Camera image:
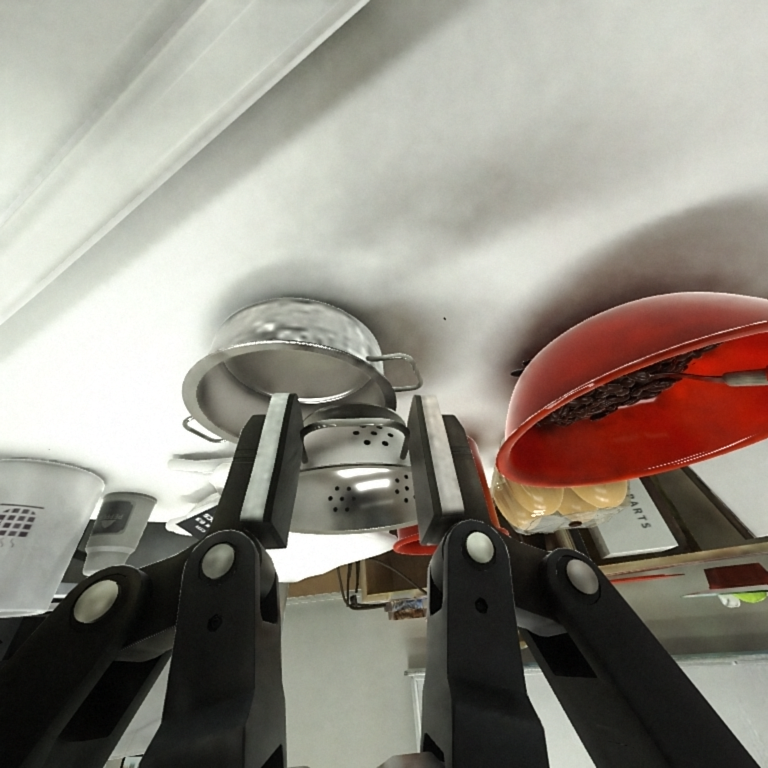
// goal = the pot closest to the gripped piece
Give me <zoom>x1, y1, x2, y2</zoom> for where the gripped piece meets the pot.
<zoom>30, 170, 500, 640</zoom>
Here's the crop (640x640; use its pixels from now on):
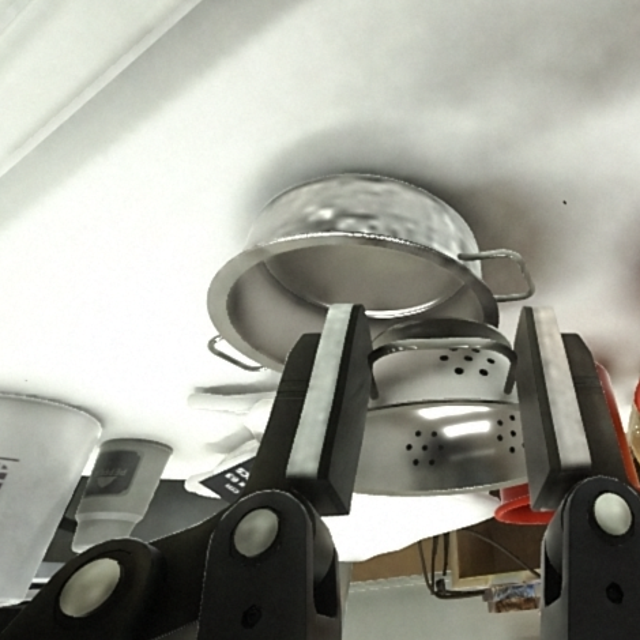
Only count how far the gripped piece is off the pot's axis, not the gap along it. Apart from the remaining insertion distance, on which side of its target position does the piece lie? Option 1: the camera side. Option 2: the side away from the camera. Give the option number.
2
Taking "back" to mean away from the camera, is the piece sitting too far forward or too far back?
too far back
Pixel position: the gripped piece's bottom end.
(441, 356)
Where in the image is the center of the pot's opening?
(363, 330)
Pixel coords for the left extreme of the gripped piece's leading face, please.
(367, 355)
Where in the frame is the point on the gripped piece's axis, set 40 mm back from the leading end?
(443, 461)
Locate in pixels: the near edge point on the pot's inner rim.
(354, 245)
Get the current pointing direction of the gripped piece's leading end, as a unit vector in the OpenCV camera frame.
[-0.08, -0.79, 0.61]
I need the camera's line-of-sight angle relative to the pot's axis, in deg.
58°
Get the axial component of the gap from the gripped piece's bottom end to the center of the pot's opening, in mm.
4.0 mm
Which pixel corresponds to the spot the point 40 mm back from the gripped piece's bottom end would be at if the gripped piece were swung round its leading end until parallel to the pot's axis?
(443, 461)
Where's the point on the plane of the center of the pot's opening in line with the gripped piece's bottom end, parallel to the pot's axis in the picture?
(441, 347)
